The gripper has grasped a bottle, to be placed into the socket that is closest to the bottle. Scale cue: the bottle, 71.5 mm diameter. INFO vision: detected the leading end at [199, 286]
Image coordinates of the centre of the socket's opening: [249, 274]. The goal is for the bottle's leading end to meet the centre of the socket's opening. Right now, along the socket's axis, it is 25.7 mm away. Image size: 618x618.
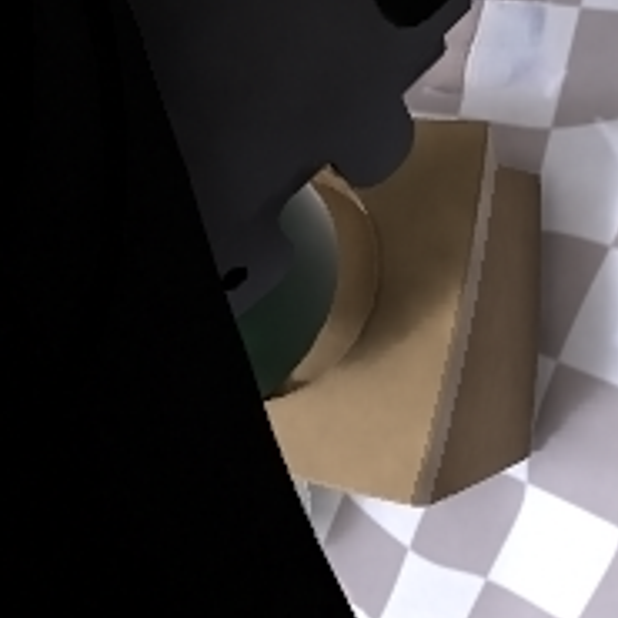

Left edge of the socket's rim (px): [132, 295]
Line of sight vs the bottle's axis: 41°
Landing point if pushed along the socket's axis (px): [238, 313]

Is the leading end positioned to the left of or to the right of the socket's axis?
Left

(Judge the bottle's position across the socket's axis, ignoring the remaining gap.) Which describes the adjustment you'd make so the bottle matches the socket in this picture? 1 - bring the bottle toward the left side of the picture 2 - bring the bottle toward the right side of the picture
2

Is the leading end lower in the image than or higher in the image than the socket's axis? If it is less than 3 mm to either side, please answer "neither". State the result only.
Lower

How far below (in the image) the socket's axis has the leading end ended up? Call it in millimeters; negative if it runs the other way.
11

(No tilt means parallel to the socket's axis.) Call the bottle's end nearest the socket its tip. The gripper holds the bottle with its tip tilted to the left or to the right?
The tip is tilted to the right.

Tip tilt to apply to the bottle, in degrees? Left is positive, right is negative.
+6°

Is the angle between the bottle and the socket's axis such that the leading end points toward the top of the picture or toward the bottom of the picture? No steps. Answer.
Down

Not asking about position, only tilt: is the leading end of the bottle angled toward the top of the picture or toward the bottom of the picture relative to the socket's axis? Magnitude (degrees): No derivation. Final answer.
Down, 9°
